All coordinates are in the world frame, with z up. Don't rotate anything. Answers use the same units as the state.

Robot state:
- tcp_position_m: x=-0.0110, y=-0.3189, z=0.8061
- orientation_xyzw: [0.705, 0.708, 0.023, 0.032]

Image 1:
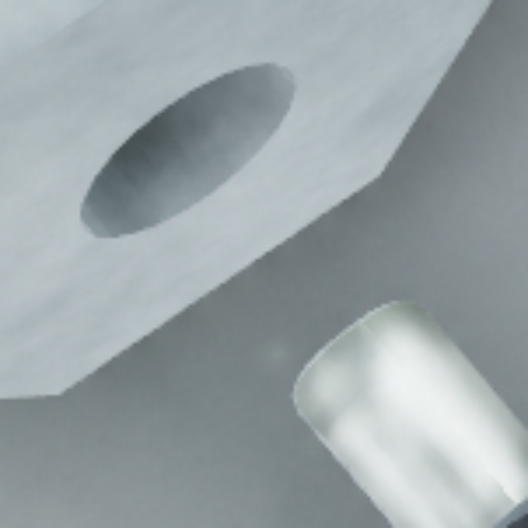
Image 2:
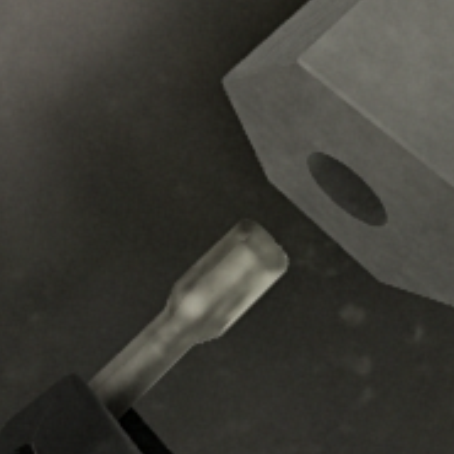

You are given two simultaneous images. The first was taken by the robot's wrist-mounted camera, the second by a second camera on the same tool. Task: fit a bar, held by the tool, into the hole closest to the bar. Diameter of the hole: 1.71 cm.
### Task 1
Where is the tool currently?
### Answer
x=-0.0110, y=-0.3189, z=0.8061
